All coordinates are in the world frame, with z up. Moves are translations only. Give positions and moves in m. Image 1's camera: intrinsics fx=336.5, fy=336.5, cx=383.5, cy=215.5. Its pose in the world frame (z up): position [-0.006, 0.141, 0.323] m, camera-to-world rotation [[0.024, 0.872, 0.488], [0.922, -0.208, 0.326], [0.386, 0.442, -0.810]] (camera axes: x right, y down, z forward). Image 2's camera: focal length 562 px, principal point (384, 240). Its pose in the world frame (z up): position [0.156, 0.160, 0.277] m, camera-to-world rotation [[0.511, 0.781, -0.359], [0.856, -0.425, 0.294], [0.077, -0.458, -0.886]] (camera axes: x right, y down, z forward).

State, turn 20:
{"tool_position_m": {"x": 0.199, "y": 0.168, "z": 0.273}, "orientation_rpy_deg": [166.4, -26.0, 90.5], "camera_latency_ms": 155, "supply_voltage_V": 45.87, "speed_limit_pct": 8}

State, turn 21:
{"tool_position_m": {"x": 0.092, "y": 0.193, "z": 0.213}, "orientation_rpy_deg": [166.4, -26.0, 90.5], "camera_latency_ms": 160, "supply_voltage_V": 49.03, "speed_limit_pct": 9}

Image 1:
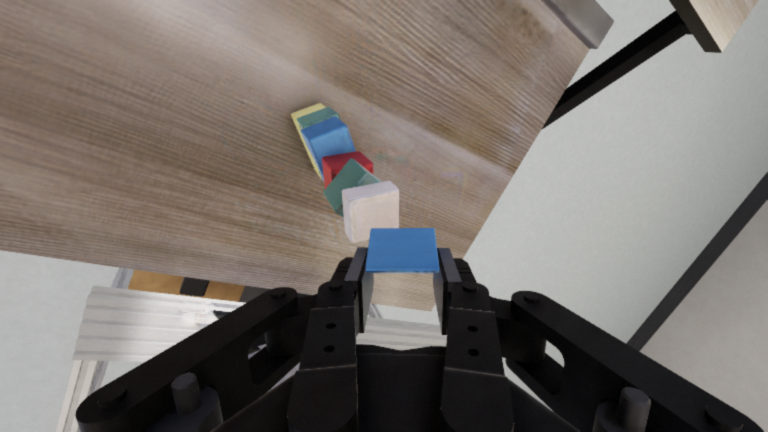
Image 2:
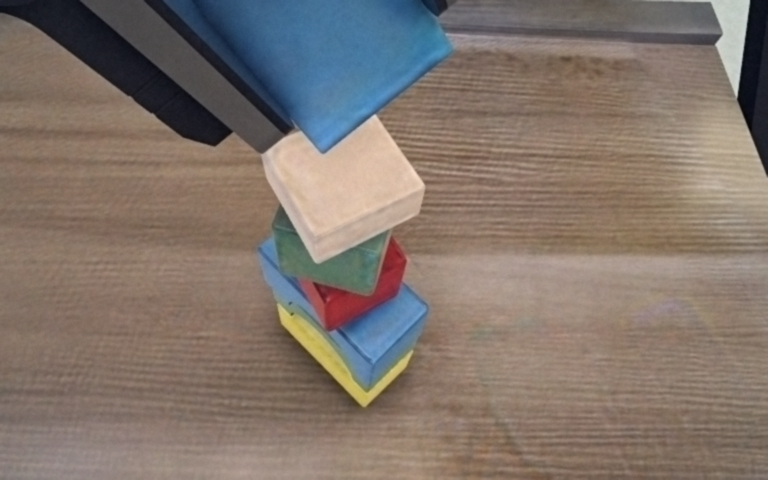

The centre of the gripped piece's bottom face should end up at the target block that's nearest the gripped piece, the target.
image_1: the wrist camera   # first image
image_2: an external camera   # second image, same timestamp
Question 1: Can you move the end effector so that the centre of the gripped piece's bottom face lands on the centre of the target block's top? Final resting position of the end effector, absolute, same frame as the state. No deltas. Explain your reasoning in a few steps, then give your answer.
Now at {"x": 0.092, "y": 0.193, "z": 0.213}
Move by {"x": 0.000, "y": 0.000, "z": -0.036}
x: 0.092 + 0.000 = 0.092
y: 0.193 + 0.000 = 0.193
z: 0.213 - 0.036 = 0.177
Answer: {"x": 0.092, "y": 0.193, "z": 0.177}
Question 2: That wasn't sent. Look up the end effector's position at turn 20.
{"x": 0.199, "y": 0.168, "z": 0.273}
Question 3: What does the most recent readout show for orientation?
[166.4, -26.0, 90.5]
